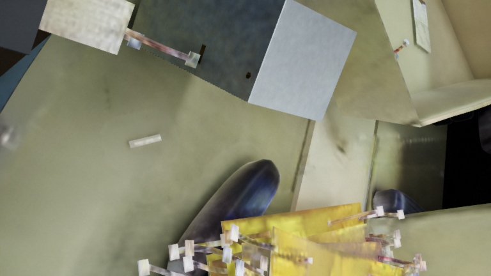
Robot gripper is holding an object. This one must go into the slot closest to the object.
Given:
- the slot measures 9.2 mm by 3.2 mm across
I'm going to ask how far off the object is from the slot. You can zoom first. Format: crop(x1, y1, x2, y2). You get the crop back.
crop(130, 10, 230, 110)
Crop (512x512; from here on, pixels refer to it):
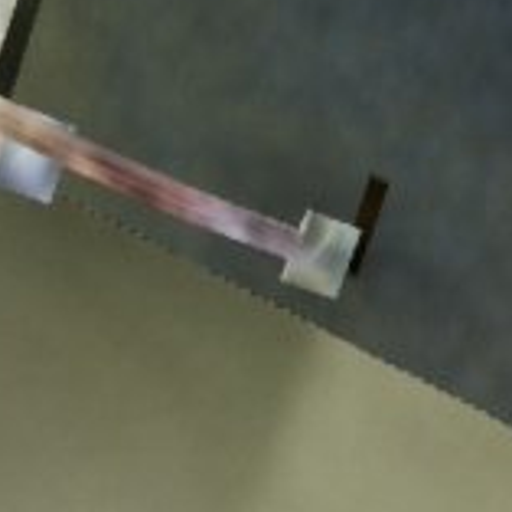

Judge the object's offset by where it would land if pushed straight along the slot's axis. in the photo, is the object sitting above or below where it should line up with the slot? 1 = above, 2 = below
2

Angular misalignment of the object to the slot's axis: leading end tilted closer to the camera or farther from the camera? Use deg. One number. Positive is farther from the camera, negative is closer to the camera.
0

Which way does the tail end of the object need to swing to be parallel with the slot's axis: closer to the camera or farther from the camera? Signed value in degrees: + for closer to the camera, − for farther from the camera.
0

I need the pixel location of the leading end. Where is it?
[346, 263]

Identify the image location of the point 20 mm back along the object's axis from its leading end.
[179, 198]

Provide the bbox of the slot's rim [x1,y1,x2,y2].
[339, 177, 388, 276]

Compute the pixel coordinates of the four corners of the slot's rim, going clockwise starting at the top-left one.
[370, 177], [388, 184], [356, 276], [339, 267]

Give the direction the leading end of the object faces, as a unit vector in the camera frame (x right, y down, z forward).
[0.69, 0.19, 0.69]

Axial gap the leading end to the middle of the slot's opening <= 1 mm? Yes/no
yes

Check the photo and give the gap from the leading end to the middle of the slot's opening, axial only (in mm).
0.9

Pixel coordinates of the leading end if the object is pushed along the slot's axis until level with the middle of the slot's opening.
[353, 266]

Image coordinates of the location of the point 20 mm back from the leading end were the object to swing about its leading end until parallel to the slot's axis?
[175, 210]

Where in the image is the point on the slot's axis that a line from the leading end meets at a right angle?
[356, 224]
